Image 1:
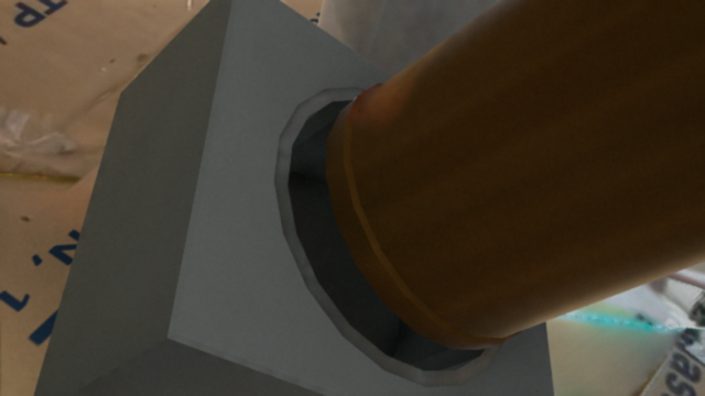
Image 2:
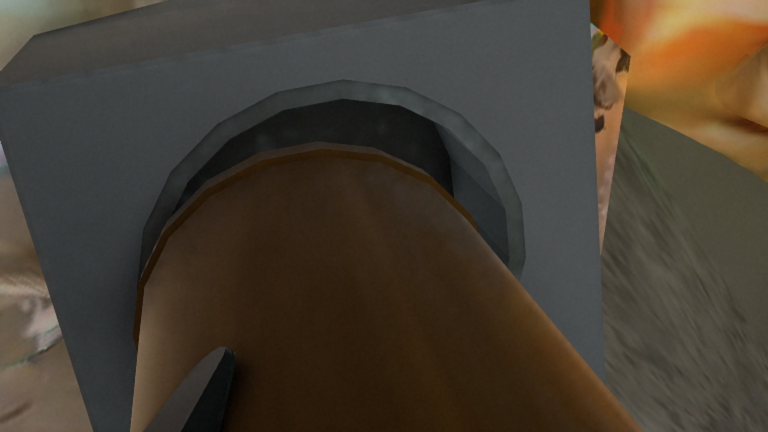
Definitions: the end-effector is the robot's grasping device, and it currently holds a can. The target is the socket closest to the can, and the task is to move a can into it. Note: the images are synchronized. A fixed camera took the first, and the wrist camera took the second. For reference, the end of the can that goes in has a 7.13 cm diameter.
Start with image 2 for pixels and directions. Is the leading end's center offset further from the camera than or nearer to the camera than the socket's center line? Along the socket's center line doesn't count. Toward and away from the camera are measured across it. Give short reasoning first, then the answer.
Image 2: leading end at x=316, y=304, socket at x=341, y=273
Image 1: leading end at x=427, y=218, socket at x=406, y=227
Let g be the gap along the axis, d the offset away from image 2's camera, and s the offset to the right in image 2
s ≈ -7.0 mm
In image 2 it looks 3.9 mm out along the axis: 0.45 g + 0.89 d + 0.04 s = 3.9
In image 1 it looks 5.9 mm out along the axis: 0.81 g + 0.32 d - 0.5 s = 5.9
Solving: g = 1.4 mm, d = 4.0 mm
Final answer: Further
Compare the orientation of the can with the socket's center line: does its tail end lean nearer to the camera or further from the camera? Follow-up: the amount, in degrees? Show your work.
If it were straight, the can would be seen about 28° from end-on
It's seen about 28° from end-on
Its tail end leans 28 - 28 = 0°
Final answer: 0°
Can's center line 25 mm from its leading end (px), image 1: x=506, y=176
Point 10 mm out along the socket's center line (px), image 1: x=435, y=211
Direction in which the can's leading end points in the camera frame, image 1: [-0.68, 0.41, 0.61]
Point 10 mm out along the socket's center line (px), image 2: x=350, y=293
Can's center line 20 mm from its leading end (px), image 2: x=331, y=353
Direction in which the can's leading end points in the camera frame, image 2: [-0.21, -0.36, 0.91]
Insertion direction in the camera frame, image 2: [-0.23, -0.35, 0.91]
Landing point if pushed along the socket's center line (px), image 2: x=315, y=301
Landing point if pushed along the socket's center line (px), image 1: x=423, y=220
